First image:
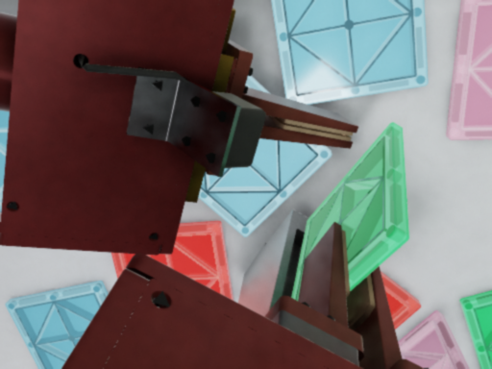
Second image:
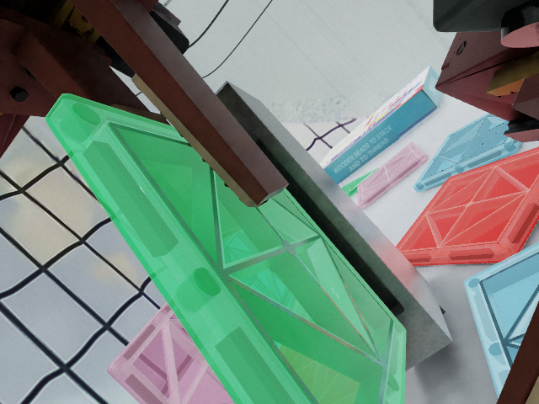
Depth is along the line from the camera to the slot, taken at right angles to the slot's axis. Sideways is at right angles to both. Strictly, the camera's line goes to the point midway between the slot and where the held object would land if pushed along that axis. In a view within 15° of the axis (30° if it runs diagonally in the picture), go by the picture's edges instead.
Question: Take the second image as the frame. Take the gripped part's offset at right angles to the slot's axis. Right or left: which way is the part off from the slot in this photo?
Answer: It's off to the right.

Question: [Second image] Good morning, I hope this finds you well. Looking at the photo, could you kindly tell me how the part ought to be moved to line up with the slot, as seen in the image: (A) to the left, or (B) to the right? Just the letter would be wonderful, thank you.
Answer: A

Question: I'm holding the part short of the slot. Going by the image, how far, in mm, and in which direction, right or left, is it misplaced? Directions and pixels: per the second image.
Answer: 2 mm, right

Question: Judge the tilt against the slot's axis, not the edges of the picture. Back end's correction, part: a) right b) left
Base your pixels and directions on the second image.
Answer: a

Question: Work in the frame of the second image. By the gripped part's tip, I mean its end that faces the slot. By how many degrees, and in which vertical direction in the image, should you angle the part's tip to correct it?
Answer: 3° up

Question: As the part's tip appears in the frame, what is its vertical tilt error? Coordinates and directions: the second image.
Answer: Tip tilted down

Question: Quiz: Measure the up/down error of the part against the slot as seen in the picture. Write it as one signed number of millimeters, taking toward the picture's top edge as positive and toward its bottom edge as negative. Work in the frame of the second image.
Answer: -5 mm
